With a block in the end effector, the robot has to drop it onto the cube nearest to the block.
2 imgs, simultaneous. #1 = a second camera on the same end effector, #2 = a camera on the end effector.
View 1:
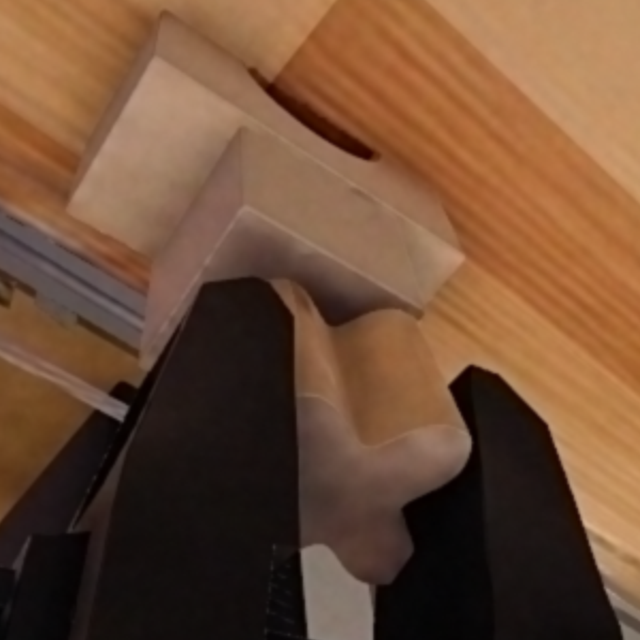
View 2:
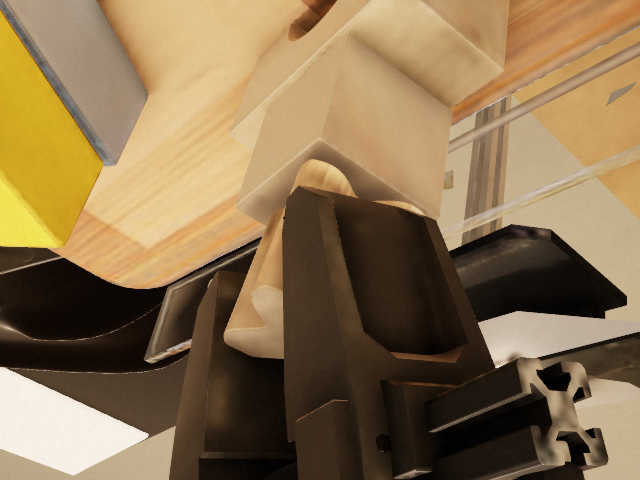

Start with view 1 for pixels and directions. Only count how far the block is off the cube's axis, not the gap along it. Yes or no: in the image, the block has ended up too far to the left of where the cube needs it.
No

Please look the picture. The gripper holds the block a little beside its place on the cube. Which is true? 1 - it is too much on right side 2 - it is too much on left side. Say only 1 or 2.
1

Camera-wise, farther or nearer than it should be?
Farther

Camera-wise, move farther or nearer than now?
Nearer

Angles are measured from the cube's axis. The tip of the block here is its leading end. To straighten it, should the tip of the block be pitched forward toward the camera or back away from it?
The tip should be pitched forward toward the camera.

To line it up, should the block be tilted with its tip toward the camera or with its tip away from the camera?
Tilt it 3.1° with its tip toward the camera.

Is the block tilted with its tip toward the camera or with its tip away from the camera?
It's tilted 3.1° with its tip away from the camera.

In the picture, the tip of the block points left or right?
left

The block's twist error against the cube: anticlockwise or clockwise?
The twist error is anticlockwise.
